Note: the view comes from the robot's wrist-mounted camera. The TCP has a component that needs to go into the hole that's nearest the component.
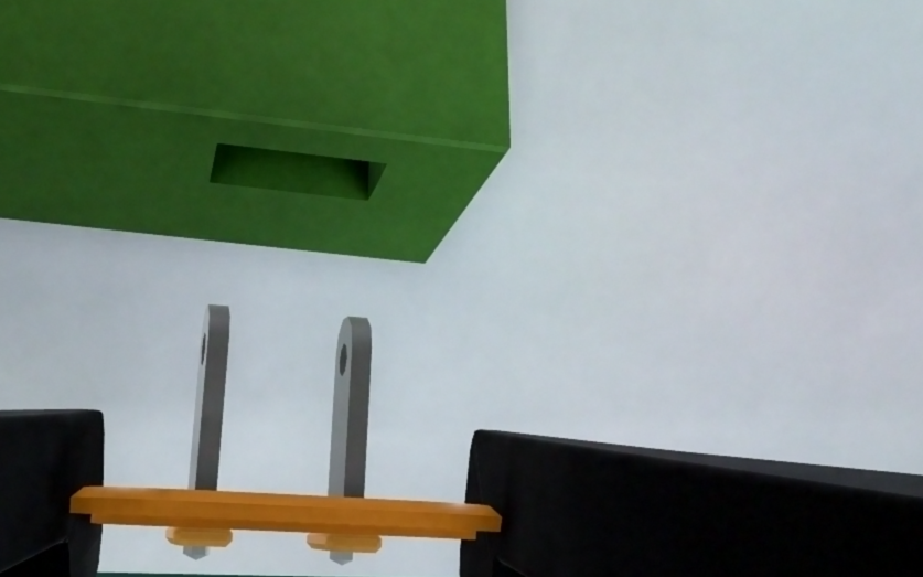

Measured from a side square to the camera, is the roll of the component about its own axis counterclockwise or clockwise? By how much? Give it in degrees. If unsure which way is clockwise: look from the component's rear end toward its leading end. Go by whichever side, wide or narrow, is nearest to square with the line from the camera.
clockwise, 10°
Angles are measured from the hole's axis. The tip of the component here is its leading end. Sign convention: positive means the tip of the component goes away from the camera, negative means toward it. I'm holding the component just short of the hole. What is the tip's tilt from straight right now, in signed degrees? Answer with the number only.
-8
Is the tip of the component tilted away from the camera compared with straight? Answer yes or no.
no
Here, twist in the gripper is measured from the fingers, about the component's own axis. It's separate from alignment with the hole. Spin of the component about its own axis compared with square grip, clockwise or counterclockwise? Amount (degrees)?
clockwise, 10°
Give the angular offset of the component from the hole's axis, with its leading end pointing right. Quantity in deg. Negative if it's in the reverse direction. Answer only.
0
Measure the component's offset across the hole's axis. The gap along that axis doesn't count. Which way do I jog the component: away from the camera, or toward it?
away
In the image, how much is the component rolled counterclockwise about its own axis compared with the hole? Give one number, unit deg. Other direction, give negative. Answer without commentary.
-2
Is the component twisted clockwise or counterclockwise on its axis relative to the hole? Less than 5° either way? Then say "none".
none
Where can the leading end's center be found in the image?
(286, 312)
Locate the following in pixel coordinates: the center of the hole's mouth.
(296, 173)
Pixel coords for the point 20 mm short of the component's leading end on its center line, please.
(275, 549)
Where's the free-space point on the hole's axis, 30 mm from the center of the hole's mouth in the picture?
(280, 465)
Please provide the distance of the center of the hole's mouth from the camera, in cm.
11.4 cm
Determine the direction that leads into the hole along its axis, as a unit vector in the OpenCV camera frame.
[0.04, -0.92, 0.39]
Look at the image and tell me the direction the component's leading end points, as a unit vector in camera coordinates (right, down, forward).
[0.04, -0.97, 0.25]
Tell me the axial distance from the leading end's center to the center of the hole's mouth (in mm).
18.7 mm
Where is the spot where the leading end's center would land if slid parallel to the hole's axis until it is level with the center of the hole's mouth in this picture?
(297, 124)
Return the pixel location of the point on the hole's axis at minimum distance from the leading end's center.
(286, 347)
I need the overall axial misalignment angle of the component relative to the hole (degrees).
8°
